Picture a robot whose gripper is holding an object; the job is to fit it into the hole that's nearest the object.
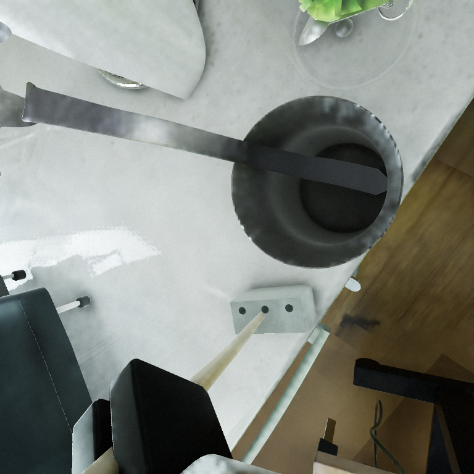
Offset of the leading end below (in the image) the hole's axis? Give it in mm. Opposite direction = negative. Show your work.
Leading end at (261, 315), hole at (265, 309)
Gap along the axis ≈ 20.3 mm
Pushed straight in, it lands at (269, 308)
Its miss has a component of 1.9 px toward the top of the picture
Scale that way ≈ 1.12 px/mm
Offset = 1.9 / 1.12 = 1.7 mm
Answer: -1.7
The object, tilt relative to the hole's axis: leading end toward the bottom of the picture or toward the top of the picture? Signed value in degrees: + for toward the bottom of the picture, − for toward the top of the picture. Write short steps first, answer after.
Leading end at (261, 315)
50 mm back along its center line: (254, 324)
If it were straight, that would be at (238, 339)
The difference has a component of 16.5 px toward the top of the picture
At about 1.43 px/mm, that's 16.5 / 1.43 = 11.5 mm
Its tail end leans asin(11.5 / 50) = 13° that way, so its leading end points toward the bottom of the picture
Answer: 13
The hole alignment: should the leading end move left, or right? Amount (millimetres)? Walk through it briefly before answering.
Leading end at (261, 315), hole at (265, 309)
Gap along the axis ≈ 20.3 mm
Pushed straight in, it lands at (269, 308)
Its miss has a component of 4.3 px right
Scale that way ≈ 1.12 px/mm
Offset = 4.3 / 1.12 = 3.8 mm
Answer: 3.8 mm left
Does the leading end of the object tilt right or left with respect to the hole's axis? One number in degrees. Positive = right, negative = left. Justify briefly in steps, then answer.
Leading end at (261, 315)
50 mm back along its center line: (254, 324)
If it were straight, that would be at (238, 339)
The difference has a component of 14.7 px right
At about 1.41 px/mm, that's 14.7 / 1.41 = 10.4 mm
Its tail end leans asin(10.4 / 50) = 12° that way, so its leading end points left
Answer: -12
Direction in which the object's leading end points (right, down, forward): [0.17, 0.11, 0.98]
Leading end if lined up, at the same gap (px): (257, 317)
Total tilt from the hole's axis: 18°
